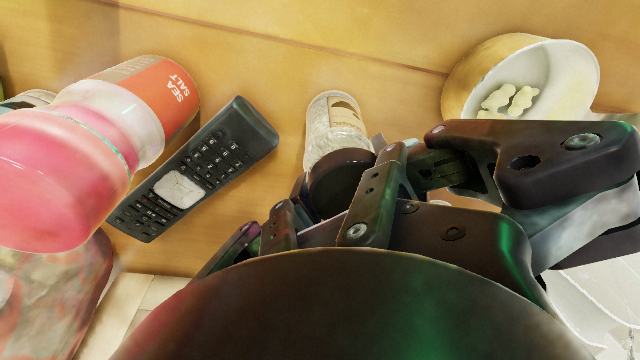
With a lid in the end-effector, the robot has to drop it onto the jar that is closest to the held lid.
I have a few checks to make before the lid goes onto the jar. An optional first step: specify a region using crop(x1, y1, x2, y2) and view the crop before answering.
crop(270, 80, 410, 220)
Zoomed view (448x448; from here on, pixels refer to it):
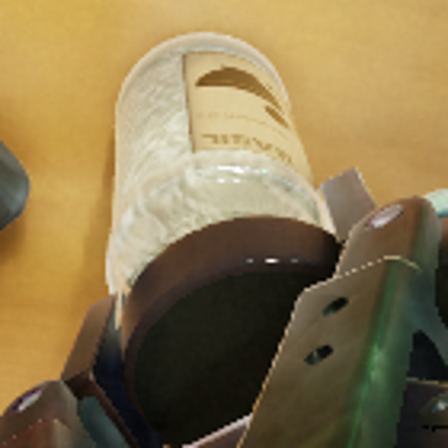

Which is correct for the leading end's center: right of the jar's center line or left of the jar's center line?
Right

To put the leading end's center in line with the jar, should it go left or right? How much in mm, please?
Left, 3.2 mm

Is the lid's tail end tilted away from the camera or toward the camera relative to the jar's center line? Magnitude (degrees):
Away, 0.5 deg
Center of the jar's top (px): (223, 275)
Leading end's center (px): (249, 326)
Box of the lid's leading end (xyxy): [120, 214, 378, 419]
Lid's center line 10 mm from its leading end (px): (257, 363)
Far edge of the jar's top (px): (237, 362)
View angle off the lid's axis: 38.8 deg
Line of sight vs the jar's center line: 34.5 deg
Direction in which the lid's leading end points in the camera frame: [-0.05, -0.61, 0.79]
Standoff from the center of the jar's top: 15.7 mm
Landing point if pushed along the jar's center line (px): (240, 275)
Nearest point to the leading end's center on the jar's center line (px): (230, 326)
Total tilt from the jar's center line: 1.7 deg
